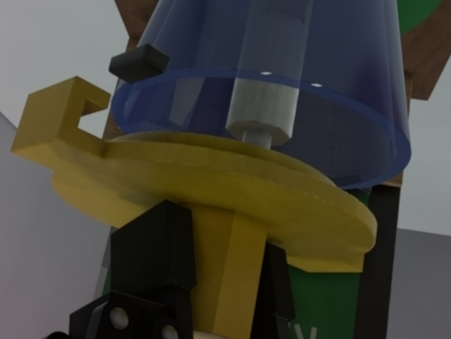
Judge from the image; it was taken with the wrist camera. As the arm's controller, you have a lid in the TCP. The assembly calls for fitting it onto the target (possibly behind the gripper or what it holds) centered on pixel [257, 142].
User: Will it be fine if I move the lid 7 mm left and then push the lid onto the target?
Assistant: Not yet. That move goes the wrong way. Move the lid 7 mm right. Then slide it straight on.
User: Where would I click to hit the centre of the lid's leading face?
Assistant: (221, 168)
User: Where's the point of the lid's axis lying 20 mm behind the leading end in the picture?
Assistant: (204, 256)
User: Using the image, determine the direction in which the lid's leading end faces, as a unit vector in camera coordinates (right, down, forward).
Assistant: [0.18, -0.92, 0.34]
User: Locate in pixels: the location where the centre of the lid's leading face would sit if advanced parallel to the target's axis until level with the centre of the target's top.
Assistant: (228, 135)
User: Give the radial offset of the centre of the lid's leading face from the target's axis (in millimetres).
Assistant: 7
